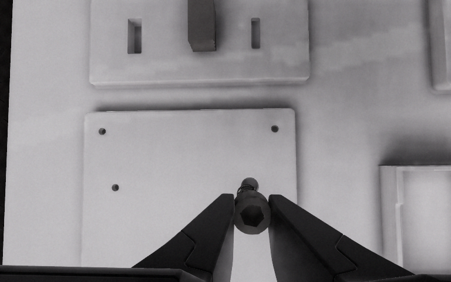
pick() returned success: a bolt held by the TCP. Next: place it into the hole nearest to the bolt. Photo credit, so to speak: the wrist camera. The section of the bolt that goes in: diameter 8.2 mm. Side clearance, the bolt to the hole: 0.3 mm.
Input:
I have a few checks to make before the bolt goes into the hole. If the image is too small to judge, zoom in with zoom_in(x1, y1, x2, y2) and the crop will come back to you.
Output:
zoom_in(190, 160, 290, 260)
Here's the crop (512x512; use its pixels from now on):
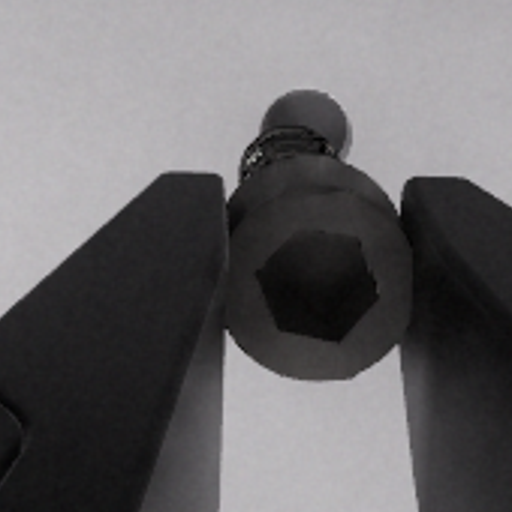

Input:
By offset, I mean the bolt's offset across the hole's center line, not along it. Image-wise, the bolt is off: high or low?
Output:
Low

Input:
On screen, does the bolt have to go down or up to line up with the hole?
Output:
Up

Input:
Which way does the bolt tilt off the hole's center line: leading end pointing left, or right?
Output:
left

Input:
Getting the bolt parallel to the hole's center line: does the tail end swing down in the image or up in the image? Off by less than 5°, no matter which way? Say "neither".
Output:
up

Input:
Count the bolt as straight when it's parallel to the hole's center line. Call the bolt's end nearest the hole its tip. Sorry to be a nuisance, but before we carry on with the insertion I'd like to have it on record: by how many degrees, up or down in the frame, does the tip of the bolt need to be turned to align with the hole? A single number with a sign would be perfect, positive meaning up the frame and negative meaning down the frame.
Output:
-8°

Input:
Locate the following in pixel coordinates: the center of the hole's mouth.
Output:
(306, 134)

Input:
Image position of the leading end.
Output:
(289, 173)

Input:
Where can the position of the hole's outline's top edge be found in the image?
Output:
(306, 88)

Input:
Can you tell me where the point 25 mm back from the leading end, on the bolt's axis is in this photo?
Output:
(313, 269)

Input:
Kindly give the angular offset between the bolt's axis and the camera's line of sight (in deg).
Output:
15°

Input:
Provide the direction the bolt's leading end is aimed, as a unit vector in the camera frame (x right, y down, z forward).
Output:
[0.00, -0.08, 1.00]

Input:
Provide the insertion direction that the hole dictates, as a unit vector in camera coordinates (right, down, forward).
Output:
[0.06, 0.07, 1.00]

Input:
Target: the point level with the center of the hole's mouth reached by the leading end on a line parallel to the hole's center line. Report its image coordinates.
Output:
(286, 143)

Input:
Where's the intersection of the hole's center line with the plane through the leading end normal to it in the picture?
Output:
(314, 162)

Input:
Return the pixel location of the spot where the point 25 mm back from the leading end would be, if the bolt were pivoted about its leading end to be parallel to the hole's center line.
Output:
(293, 212)

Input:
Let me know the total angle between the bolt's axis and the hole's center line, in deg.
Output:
9°
